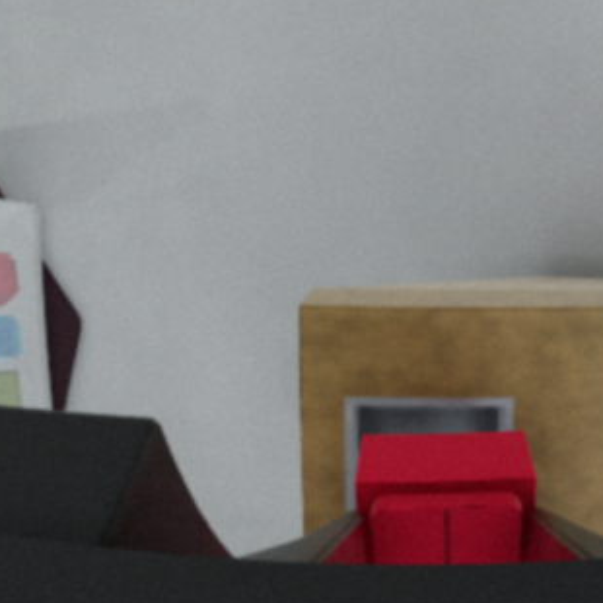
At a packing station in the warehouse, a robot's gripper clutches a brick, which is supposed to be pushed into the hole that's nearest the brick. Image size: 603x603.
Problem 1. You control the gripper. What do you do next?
Tilt the brick's rear end 8.8° toward the viewer, pivoting on its leading end. Move the brick 3.1 mm to the left. Then slide it straight in.
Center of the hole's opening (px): (428, 476)
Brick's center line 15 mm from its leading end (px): (446, 542)
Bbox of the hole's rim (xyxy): [353, 405, 505, 542]
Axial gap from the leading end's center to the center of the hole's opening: 15.1 mm
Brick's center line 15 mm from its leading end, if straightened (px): (447, 531)
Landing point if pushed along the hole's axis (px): (443, 476)
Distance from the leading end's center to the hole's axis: 3.1 mm
